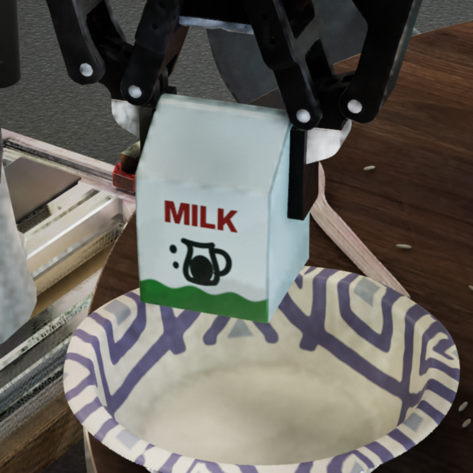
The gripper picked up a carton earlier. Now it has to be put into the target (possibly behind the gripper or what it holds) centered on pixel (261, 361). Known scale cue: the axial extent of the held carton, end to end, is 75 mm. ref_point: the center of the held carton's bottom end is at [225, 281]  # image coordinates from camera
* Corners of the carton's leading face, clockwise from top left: [187, 240], [308, 261], [267, 327], [139, 303]
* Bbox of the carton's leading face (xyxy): [139, 240, 308, 327]
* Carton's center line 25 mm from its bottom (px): [225, 224]
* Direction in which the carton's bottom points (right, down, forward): [0.00, 0.87, 0.49]
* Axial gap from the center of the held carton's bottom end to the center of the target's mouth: 27.2 mm
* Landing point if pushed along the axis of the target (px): [226, 341]
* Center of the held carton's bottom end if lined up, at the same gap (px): [261, 300]
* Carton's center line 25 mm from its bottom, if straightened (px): [224, 224]
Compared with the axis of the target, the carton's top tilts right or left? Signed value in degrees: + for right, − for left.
0
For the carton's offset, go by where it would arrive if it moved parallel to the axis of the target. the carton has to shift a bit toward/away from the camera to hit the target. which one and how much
toward, 13.8 mm
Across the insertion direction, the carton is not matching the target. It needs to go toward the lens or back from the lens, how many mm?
Toward the lens, 13.8 mm.
